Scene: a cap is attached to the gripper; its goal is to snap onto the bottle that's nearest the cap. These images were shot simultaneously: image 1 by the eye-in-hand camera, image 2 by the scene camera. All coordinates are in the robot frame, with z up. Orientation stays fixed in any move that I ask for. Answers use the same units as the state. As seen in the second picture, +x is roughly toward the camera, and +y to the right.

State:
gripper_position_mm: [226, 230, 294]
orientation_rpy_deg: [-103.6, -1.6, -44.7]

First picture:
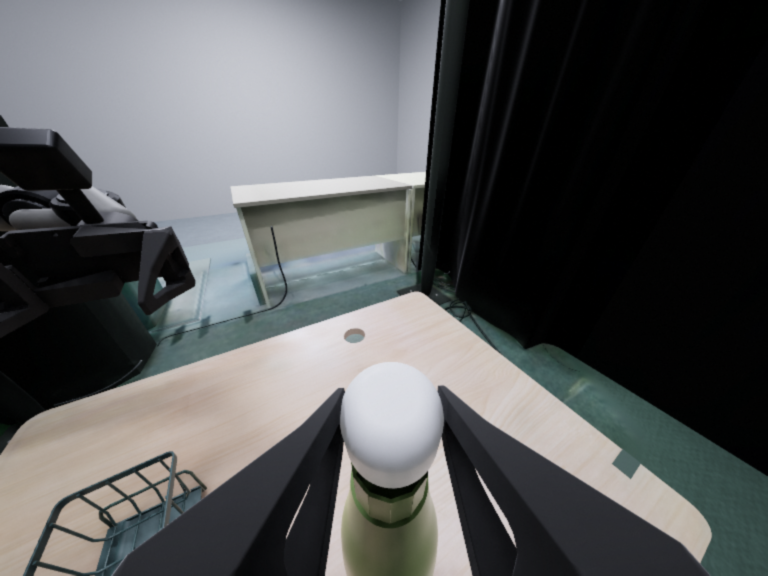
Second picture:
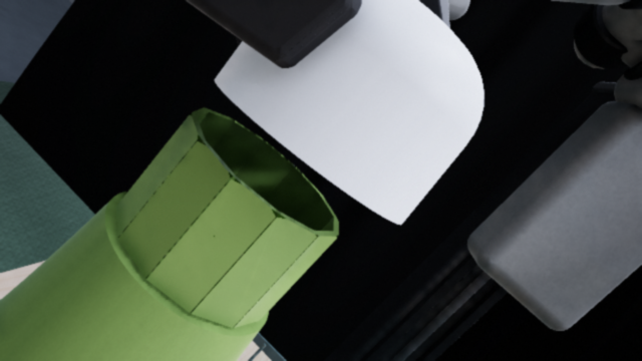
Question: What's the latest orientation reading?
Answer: [-103.6, -1.6, -44.7]

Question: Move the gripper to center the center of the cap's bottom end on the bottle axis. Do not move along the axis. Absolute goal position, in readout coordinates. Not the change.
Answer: [222, 227, 294]
